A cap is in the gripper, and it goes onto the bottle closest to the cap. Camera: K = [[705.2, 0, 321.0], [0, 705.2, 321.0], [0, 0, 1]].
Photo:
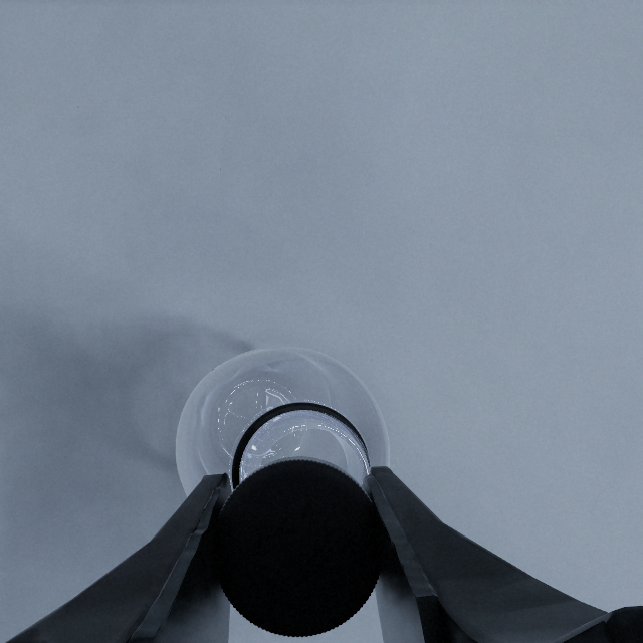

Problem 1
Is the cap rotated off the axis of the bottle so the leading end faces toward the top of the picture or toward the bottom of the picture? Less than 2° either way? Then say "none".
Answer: down
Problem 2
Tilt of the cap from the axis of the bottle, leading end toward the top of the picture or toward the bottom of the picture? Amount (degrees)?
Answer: down, 6°
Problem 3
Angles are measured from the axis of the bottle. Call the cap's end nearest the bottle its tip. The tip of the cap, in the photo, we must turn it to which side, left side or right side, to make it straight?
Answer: left
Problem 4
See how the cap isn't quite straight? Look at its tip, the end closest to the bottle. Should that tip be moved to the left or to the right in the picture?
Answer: Left
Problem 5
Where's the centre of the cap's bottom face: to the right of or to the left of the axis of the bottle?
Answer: left
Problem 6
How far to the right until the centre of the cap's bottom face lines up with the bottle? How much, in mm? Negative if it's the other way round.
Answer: 3.1
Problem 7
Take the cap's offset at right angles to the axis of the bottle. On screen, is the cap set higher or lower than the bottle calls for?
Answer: lower
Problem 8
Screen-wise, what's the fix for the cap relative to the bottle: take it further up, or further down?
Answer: Take it further up on the screen.
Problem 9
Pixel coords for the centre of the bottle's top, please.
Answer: (310, 483)
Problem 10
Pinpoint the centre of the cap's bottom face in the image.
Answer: (299, 536)
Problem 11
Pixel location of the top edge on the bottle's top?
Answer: (311, 420)
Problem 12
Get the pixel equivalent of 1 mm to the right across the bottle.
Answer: 4.9
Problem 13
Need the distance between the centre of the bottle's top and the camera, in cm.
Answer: 14.5 cm
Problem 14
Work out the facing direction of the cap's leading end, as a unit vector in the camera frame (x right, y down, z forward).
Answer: [-0.02, 0.17, 0.99]
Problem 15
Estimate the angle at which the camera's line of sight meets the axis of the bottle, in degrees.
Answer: 12°
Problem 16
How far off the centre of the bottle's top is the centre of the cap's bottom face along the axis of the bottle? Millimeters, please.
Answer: Hard to tell from nearly end-on: roughly 0 to 14 mm. A look from the side would settle it.
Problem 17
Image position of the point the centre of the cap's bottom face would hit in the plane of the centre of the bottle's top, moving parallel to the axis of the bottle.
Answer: (295, 528)
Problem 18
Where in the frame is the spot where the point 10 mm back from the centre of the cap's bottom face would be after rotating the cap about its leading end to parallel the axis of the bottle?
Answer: (306, 550)
